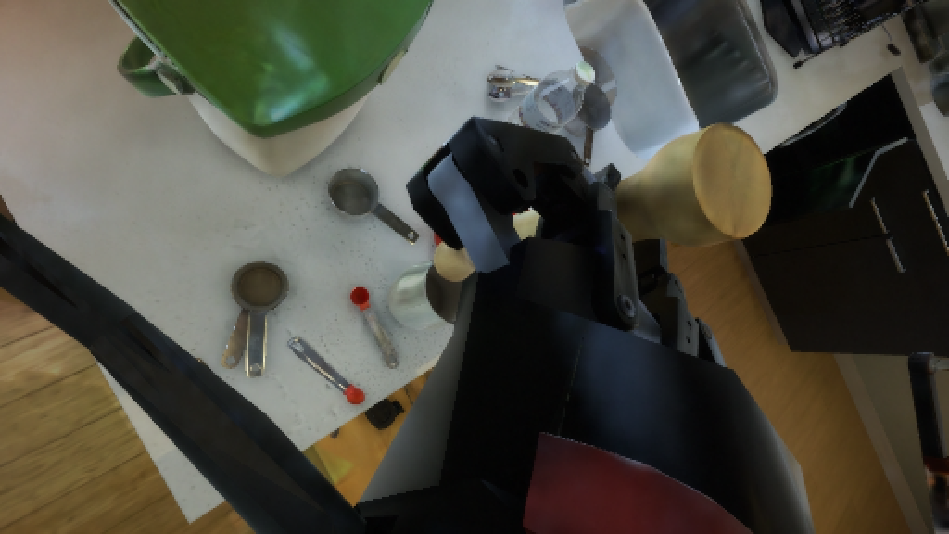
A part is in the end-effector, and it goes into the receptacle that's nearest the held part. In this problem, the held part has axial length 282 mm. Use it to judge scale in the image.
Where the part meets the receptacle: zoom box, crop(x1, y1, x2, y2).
crop(360, 150, 600, 390)
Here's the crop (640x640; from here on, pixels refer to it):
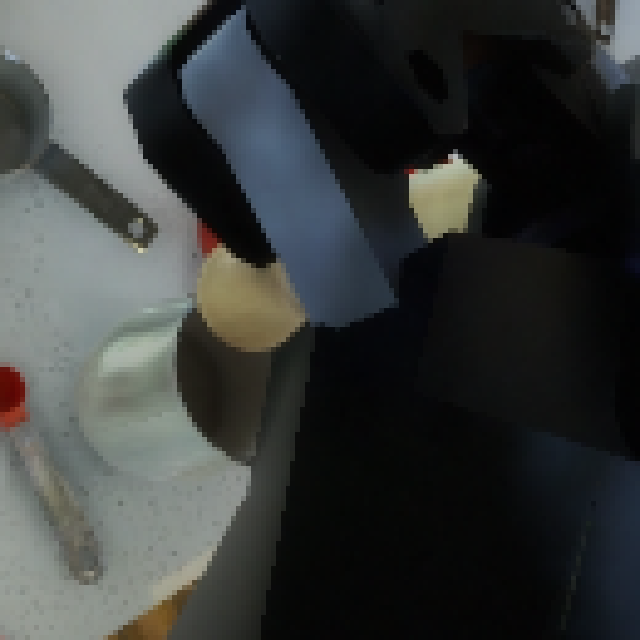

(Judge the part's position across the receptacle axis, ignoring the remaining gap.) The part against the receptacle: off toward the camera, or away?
toward the camera

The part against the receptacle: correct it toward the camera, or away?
away
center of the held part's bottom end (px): (250, 293)
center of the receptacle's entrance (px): (274, 364)
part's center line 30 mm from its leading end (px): (279, 285)
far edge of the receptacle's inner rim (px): (359, 333)
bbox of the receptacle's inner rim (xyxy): [176, 263, 365, 468]
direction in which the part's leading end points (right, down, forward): [-0.37, 0.08, 0.93]

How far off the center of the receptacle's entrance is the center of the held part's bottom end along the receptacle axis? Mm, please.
Unclear at this size: about 0 to 20 mm. A closer look would settle it.
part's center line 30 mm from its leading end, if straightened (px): (284, 279)
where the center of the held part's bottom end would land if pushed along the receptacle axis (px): (243, 296)
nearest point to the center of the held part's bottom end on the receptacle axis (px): (282, 362)
